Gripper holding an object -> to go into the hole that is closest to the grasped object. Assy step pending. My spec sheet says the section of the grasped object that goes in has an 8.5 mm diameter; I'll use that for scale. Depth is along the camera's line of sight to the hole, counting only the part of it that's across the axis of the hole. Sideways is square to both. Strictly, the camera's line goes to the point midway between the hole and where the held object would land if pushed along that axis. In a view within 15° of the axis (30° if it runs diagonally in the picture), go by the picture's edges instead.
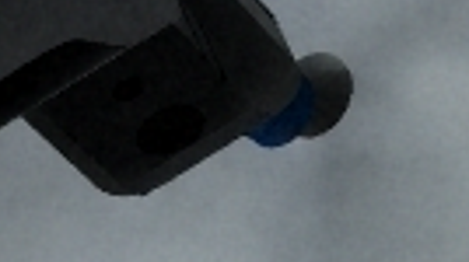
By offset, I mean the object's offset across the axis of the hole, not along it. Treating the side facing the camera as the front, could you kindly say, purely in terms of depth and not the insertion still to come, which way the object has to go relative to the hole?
Toward the back
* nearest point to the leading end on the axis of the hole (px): (276, 72)
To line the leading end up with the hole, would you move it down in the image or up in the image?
up
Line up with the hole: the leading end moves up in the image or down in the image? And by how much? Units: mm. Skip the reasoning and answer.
up, 3 mm
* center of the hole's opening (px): (313, 94)
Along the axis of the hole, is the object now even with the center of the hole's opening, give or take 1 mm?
no
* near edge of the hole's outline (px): (343, 112)
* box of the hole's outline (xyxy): [275, 53, 350, 136]
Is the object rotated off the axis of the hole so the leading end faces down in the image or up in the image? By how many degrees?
down, 3.5°
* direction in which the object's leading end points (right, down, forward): [0.46, 0.38, 0.80]
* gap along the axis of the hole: 7 mm
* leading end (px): (281, 110)
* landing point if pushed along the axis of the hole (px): (318, 131)
